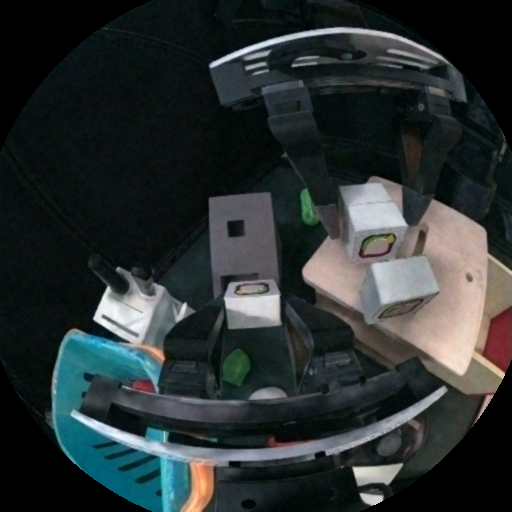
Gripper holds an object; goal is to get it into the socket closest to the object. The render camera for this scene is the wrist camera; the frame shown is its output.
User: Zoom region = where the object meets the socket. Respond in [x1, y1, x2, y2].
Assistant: [200, 230, 310, 340]
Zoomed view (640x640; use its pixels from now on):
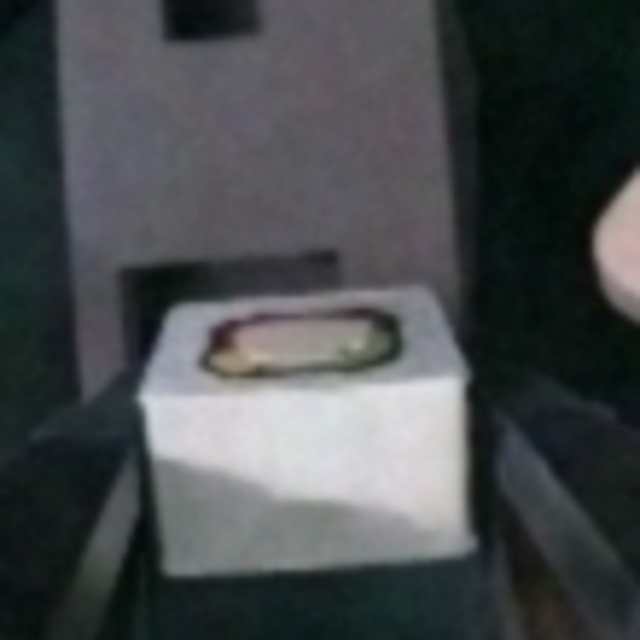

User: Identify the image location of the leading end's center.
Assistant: (306, 370)

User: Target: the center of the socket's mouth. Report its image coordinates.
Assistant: (233, 330)

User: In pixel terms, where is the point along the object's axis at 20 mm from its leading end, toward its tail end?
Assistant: (308, 425)

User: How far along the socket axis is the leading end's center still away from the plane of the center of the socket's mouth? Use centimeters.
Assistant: Hard to tell when looking along the axis: roughly 3.20 to 5.20 cm. A side view would help.

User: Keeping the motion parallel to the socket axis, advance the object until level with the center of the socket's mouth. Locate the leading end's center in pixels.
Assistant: (308, 345)

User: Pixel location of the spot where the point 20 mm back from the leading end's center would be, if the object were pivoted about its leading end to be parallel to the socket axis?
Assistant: (304, 389)

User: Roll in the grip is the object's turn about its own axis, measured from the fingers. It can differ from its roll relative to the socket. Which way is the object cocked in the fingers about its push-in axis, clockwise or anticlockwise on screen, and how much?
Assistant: anticlockwise, 3°

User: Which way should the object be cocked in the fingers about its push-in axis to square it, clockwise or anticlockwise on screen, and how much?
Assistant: clockwise, 3°

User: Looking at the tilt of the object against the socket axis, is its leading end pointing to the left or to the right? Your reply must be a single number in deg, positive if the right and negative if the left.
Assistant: -1

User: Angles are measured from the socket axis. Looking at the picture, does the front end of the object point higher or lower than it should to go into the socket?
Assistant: higher

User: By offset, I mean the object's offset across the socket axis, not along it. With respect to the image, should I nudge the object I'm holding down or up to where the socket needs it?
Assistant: up

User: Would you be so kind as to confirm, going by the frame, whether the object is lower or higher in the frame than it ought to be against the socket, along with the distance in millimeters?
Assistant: Lower, 2.7 mm
